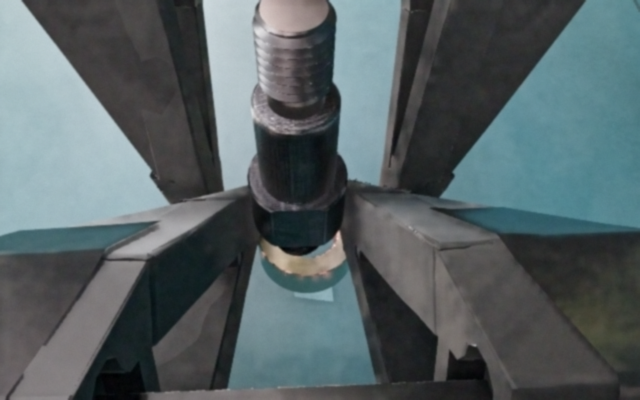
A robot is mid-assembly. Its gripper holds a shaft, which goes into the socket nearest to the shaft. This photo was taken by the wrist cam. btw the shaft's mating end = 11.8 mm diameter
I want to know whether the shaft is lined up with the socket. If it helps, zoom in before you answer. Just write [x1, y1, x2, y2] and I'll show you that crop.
[230, 100, 480, 350]
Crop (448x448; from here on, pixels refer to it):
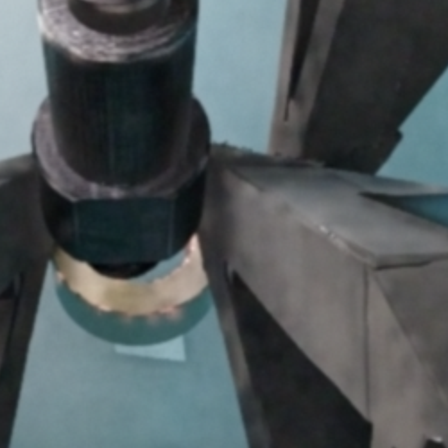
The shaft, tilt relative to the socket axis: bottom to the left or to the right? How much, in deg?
right, 0.7 degrees
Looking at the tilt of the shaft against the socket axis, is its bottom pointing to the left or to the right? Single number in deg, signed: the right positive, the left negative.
+0.7
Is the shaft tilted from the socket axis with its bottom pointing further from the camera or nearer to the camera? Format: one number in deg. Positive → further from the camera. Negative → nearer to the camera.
+2.2
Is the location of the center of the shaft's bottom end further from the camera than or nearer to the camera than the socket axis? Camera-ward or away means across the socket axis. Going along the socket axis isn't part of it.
nearer
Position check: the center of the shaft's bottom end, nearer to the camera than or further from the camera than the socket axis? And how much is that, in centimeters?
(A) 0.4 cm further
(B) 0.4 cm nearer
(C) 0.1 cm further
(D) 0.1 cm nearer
B
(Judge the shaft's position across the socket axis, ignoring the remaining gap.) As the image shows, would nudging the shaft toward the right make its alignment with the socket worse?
No
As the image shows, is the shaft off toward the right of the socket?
No
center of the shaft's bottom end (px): [121, 244]
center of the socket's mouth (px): [138, 234]
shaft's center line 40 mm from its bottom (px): [117, 54]
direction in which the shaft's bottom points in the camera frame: [-0.02, 0.53, 0.85]
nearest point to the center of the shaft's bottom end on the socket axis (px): [138, 217]
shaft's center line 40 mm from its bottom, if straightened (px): [122, 42]
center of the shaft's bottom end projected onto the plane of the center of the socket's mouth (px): [121, 260]
